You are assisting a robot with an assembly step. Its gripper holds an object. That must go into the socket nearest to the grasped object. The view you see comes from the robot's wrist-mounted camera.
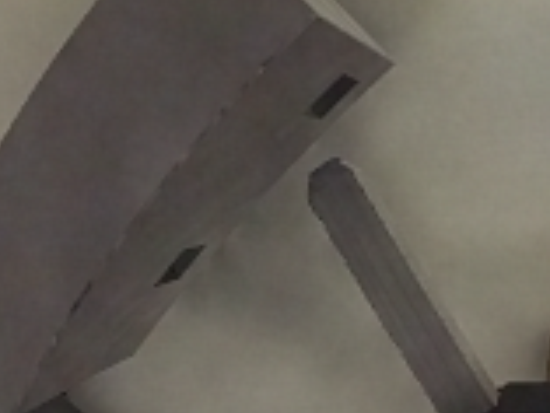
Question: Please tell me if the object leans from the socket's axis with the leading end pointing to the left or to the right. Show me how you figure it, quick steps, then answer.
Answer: Leading end at (325, 166)
30 mm back along its center line: (414, 313)
If it were straight, that would be at (441, 293)
The difference has a component of 33.3 px to the left
At about 5.91 px/mm, that's 33.3 / 5.91 = 5.6 mm
Its tail end leans asin(5.6 / 30) = 11° that way, so its leading end points to the right
Answer: right

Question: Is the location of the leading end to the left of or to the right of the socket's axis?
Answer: left
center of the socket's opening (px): (331, 97)
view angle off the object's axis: 76°
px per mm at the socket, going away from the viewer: 1.7
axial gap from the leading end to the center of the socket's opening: 8.0 mm
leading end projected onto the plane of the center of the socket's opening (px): (296, 134)
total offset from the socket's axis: 8.8 mm
